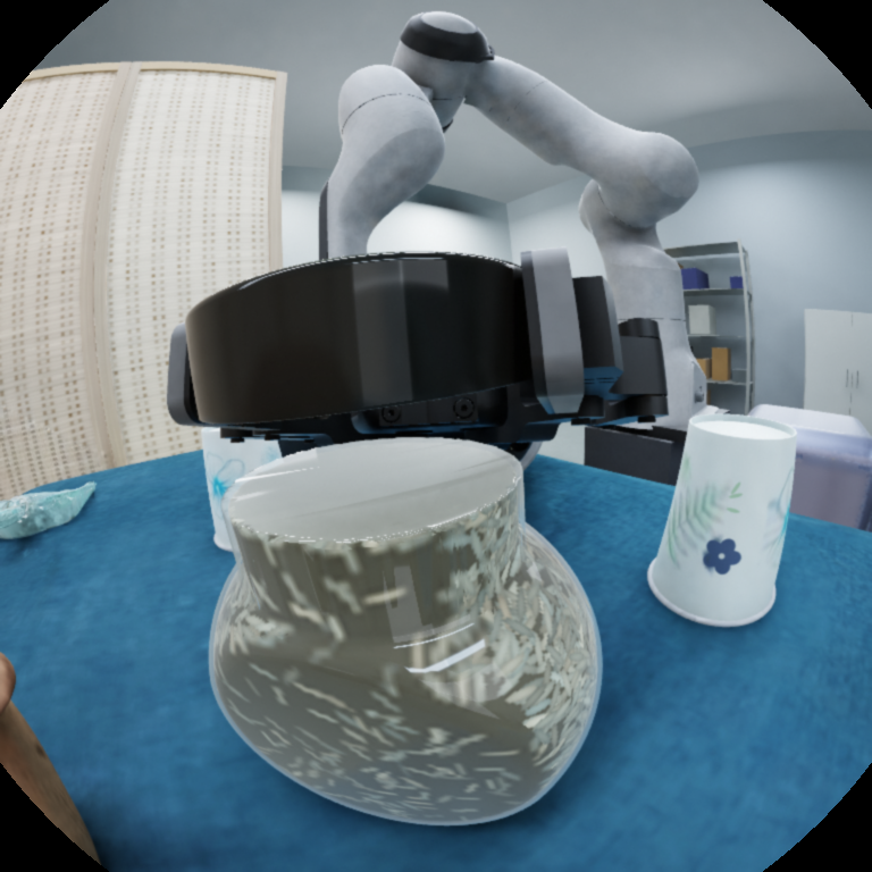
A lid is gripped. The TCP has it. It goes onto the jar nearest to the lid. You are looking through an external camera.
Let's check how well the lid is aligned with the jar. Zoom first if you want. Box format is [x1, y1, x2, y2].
[110, 110, 620, 620]
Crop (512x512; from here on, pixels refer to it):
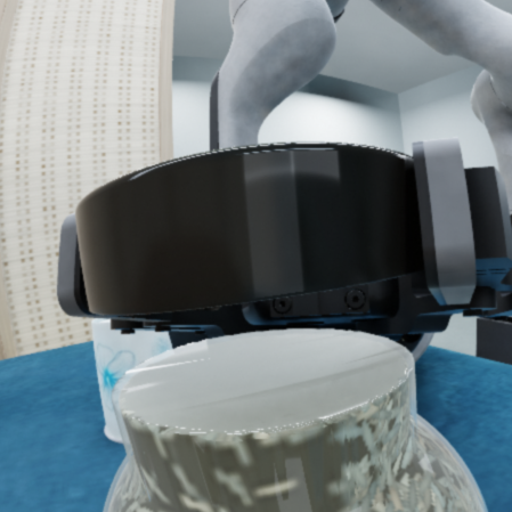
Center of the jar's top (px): (259, 361)
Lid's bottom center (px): (259, 276)
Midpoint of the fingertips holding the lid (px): (204, 224)
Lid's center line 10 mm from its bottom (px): (253, 225)
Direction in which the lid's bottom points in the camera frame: [0.10, 0.97, 0.23]
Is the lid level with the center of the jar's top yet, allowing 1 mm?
No
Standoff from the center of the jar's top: 15.6 mm
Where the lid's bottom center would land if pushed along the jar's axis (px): (268, 354)
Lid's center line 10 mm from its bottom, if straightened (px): (254, 225)
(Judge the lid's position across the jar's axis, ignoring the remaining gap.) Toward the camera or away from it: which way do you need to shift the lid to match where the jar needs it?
Toward
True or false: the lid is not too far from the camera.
False
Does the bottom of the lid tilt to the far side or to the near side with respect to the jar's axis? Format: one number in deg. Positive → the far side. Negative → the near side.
0
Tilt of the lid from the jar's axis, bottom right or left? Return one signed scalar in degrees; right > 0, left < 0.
2
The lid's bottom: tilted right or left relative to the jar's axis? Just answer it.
Right
